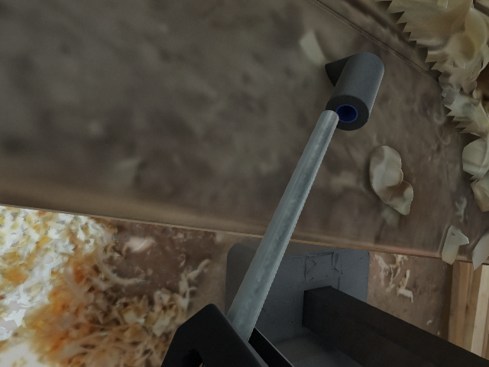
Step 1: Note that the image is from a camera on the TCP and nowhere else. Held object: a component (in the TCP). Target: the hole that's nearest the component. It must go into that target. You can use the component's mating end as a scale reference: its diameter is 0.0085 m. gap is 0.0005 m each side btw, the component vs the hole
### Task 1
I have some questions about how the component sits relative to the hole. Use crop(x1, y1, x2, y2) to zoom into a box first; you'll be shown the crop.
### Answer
crop(270, 40, 390, 160)
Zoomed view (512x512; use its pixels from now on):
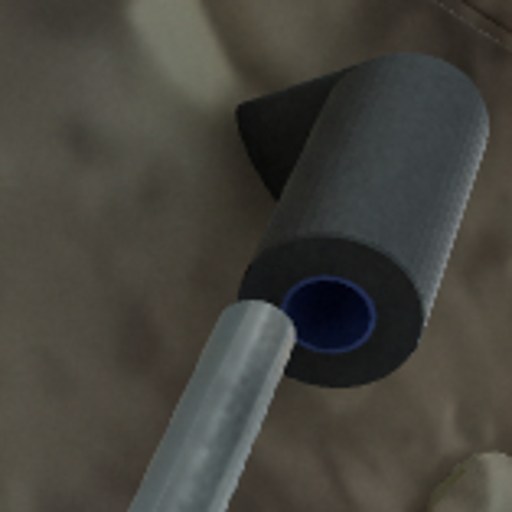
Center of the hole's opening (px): [327, 315]
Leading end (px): [257, 327]
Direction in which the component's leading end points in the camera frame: [0.41, -0.72, 0.56]
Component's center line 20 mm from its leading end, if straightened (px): [204, 447]
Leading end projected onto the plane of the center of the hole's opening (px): [287, 261]
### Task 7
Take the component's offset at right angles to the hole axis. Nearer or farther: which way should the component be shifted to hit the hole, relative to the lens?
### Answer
Farther
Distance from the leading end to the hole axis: 8.2 mm
